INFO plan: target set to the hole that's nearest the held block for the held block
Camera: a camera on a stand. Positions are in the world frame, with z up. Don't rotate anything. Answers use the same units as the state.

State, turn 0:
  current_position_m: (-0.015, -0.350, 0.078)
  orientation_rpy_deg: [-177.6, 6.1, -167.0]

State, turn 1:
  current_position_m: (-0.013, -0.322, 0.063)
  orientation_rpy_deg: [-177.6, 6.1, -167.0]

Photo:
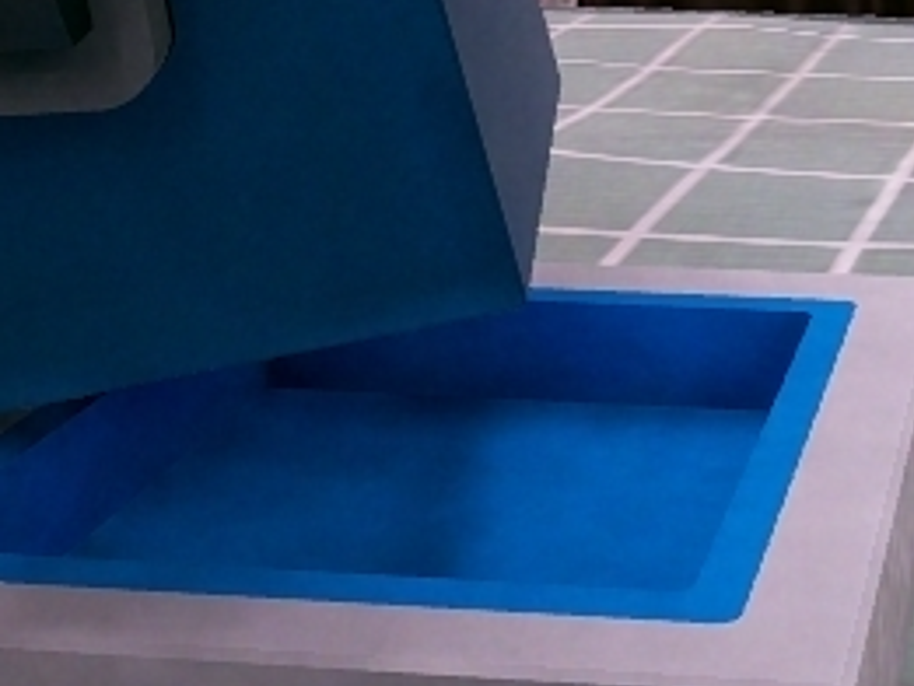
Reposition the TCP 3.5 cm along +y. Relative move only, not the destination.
(0.000, 0.035, 0.000)
